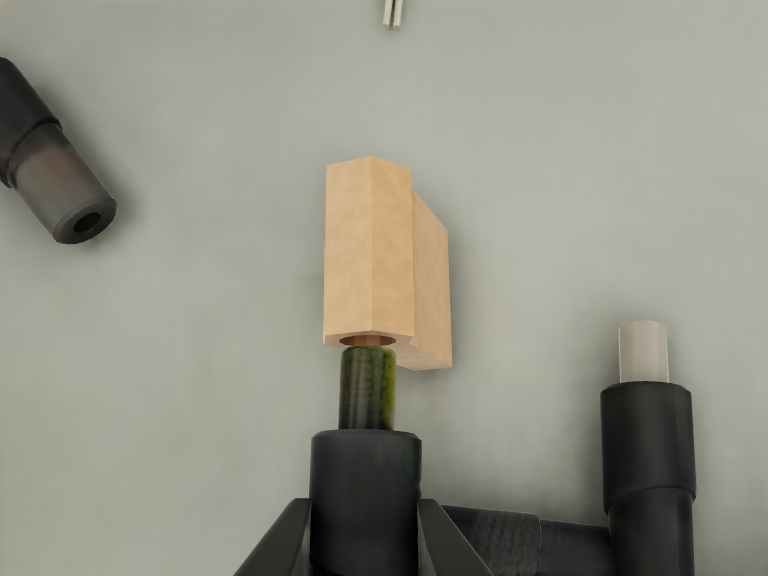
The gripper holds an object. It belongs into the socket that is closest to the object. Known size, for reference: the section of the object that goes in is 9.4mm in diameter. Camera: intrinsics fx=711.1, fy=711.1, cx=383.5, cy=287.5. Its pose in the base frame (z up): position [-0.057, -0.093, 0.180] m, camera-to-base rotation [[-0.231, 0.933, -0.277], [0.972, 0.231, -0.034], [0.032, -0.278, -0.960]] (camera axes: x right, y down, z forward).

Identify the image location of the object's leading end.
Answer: (368, 350)

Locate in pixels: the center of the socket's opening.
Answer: (367, 341)

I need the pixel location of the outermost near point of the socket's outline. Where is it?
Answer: (367, 334)

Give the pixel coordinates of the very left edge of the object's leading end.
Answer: (340, 350)

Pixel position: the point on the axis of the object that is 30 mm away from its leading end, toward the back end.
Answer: (364, 540)

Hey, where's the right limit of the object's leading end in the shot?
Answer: (396, 351)

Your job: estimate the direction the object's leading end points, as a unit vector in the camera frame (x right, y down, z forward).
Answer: [0.02, -0.95, 0.30]

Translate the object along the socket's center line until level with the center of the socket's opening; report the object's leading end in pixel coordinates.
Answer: (368, 337)

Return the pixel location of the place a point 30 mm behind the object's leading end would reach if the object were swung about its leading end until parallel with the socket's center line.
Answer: (369, 540)

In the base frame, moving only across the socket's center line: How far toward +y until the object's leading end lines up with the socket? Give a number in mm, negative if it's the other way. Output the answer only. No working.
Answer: -0.1

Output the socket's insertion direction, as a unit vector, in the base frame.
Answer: [-0.97, -0.24, 0.00]

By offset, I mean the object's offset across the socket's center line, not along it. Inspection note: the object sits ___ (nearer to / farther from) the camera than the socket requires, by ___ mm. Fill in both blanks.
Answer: Nearer to, 3.2 mm

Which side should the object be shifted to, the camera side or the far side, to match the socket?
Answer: The far side, 3.2 mm.

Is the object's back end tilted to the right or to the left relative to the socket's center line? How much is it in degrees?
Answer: left, 1.5°

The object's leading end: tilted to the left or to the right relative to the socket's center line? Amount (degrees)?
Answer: right, 1.5°

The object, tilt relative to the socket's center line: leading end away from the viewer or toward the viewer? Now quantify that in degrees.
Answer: away, 1.5°

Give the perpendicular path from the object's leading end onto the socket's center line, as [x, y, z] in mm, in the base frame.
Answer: [0.0, -0.1, -3.2]
